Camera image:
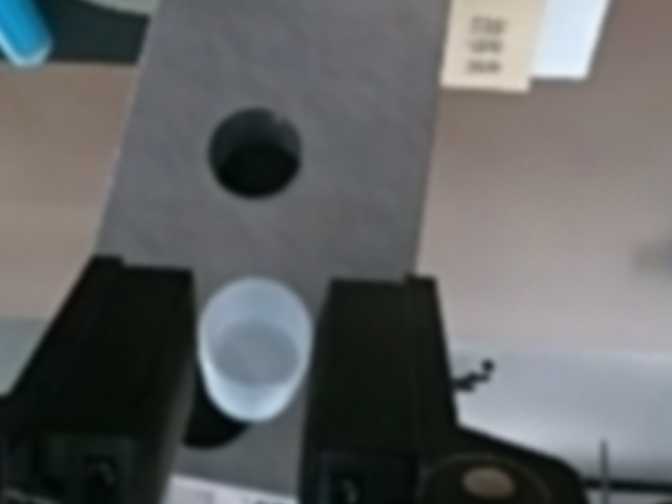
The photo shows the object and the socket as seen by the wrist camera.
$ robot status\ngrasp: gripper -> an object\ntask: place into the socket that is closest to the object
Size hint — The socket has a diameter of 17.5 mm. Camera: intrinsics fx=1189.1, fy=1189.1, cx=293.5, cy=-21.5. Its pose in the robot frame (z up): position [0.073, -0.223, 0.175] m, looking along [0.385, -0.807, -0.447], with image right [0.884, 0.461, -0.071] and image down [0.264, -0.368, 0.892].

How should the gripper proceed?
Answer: Swing the object's rear end 4° to the left, pivoting on its leading end. Move the object 9 mm to the left and 2 mm toward the bottom of the picture. Then guide it straight in.
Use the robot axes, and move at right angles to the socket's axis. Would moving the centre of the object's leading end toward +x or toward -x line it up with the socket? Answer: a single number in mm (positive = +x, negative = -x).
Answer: -7
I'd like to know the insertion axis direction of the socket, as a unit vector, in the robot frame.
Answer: [0.49, -0.87, 0.00]
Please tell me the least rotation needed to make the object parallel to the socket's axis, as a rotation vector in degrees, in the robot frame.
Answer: [0, 0, 4]
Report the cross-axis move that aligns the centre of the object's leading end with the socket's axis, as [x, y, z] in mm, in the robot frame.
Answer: [-7.4, -4.1, 2.7]
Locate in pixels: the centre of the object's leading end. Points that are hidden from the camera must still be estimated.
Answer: (253, 369)
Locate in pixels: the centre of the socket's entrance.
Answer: (206, 394)
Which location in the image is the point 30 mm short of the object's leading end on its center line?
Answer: (255, 336)
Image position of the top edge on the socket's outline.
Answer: (207, 340)
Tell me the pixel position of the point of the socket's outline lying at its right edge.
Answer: (257, 394)
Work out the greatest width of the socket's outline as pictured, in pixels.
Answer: 109 px
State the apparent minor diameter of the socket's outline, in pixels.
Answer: 102 px
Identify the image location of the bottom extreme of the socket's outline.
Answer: (204, 449)
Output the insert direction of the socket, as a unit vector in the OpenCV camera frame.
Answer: [0.03, 0.45, 0.89]
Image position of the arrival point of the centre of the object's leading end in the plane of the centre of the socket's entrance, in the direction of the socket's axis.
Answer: (257, 381)
